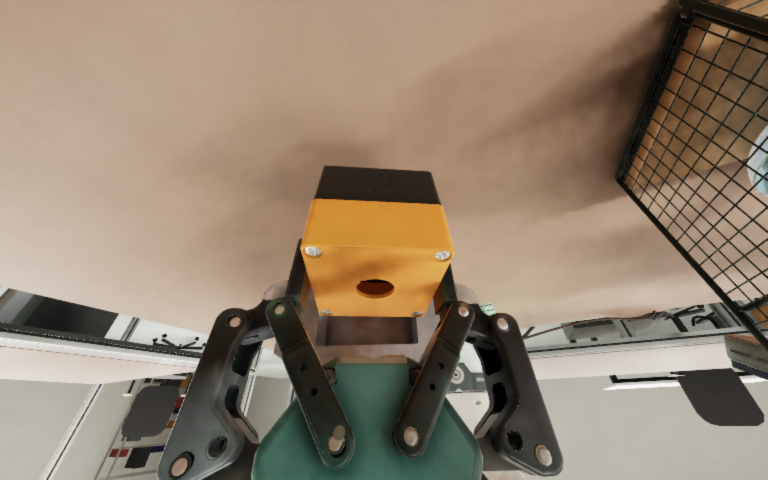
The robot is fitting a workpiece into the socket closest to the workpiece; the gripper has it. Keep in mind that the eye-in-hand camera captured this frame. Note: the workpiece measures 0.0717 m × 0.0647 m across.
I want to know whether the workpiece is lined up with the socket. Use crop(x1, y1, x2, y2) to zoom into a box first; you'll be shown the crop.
crop(220, 140, 440, 360)
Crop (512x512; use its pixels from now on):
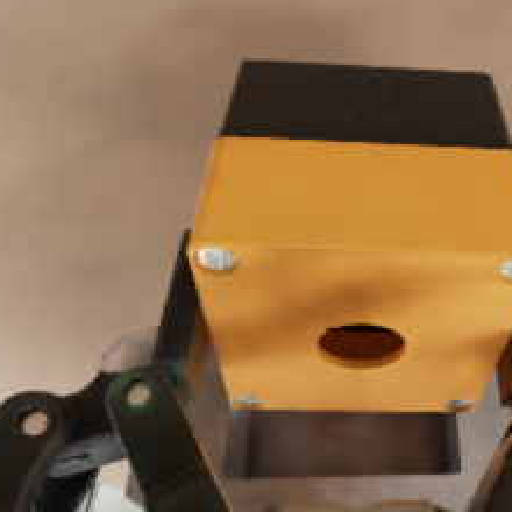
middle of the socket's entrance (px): [344, 371]
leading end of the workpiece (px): [355, 318]
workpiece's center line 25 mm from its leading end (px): [359, 273]
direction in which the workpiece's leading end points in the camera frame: [-0.08, 0.65, 0.76]
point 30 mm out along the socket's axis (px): [339, 334]
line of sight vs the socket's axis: 22°
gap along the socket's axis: 23.7 mm
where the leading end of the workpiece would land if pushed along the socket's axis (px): [357, 348]
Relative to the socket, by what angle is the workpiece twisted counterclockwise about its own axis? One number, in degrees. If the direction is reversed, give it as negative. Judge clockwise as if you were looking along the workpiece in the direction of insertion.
0
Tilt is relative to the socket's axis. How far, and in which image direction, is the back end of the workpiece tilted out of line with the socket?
5° to the right
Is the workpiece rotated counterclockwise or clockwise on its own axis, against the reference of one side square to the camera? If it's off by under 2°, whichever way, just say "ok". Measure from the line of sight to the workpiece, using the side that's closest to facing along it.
counterclockwise
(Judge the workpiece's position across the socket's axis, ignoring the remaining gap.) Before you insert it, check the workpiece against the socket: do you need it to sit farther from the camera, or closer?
Closer
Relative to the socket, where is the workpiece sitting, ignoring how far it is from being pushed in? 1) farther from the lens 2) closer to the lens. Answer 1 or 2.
1
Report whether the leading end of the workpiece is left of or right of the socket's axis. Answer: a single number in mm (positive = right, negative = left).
+5.5
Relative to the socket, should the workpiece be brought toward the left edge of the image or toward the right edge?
It should be brought toward the left edge.
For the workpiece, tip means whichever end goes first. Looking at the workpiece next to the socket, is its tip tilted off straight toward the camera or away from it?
Its tip is tilted off toward the camera.
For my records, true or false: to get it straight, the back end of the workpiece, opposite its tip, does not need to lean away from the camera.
True
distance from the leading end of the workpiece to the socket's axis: 9.8 mm
